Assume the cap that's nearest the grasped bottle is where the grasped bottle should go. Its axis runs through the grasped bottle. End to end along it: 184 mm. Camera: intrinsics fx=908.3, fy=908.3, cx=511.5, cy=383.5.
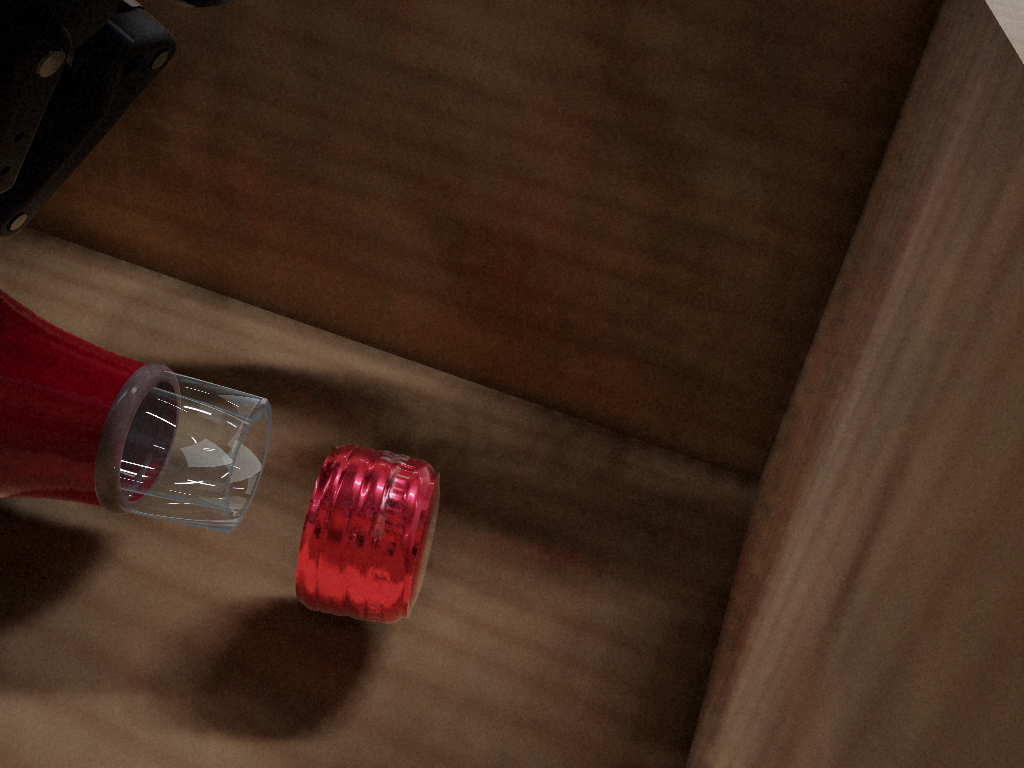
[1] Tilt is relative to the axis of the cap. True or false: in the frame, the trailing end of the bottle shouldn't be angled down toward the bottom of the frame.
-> False
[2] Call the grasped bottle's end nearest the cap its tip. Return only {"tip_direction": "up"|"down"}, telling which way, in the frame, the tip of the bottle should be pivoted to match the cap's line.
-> {"tip_direction": "up"}
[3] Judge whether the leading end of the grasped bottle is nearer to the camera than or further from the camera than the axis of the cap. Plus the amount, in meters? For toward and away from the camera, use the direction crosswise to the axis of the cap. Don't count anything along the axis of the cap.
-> further, 0.006 m
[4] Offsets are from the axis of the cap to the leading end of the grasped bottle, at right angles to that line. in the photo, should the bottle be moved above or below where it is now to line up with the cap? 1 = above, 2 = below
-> 2
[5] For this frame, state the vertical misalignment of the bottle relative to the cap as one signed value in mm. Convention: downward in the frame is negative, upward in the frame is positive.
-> +7 mm
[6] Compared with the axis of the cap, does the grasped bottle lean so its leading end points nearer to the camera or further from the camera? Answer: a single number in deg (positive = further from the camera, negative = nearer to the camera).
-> 1
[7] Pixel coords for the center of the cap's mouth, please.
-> [320, 522]
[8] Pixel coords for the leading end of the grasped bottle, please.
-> [247, 465]
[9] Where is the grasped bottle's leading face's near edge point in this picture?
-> [229, 459]
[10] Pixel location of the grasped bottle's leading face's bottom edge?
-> [227, 533]
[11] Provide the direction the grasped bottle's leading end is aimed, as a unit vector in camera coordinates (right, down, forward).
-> [0.97, 0.24, 0.00]
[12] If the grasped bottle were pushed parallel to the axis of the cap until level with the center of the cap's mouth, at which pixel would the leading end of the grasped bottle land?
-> [336, 483]
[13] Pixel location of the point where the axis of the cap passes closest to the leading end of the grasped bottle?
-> [228, 503]
